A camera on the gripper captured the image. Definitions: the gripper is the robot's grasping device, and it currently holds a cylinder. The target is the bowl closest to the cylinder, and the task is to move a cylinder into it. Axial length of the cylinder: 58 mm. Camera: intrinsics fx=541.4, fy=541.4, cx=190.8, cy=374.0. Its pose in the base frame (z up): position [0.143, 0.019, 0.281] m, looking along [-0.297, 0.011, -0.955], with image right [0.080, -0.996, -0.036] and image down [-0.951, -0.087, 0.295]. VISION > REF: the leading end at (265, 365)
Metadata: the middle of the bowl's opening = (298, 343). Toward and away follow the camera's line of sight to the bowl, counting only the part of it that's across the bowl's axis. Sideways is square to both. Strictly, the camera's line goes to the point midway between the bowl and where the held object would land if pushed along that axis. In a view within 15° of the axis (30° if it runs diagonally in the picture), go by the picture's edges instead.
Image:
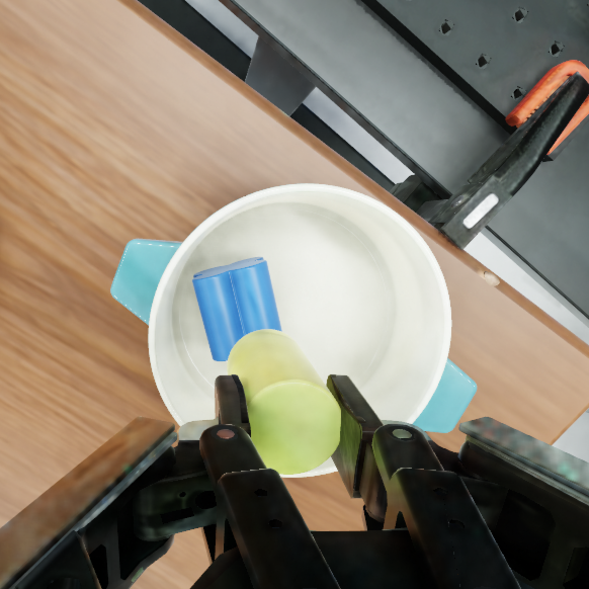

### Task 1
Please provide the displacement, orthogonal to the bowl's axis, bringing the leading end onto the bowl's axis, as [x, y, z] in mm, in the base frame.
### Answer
[6.3, -14.4, 0.0]

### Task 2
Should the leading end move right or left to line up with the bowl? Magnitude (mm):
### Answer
right, 16 mm

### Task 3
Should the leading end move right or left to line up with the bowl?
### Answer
right

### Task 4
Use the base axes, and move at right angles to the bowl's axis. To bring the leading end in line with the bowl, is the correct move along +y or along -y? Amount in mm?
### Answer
-y, 14 mm

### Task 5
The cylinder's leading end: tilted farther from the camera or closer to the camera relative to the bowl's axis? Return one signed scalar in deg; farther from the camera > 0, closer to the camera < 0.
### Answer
-3

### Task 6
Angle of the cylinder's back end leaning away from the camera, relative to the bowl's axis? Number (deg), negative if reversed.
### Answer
3

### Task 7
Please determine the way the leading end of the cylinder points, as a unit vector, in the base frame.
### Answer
[0.03, 0.04, -1.00]

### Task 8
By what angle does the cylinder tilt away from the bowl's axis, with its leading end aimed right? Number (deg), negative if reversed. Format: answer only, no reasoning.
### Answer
-1
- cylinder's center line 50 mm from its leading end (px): (286, 418)
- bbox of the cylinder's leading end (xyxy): [226, 328, 303, 401]
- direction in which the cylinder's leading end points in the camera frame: [0.00, -0.33, 0.94]
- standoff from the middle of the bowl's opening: 17 mm
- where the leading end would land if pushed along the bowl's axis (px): (261, 354)
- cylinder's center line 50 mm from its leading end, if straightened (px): (280, 412)
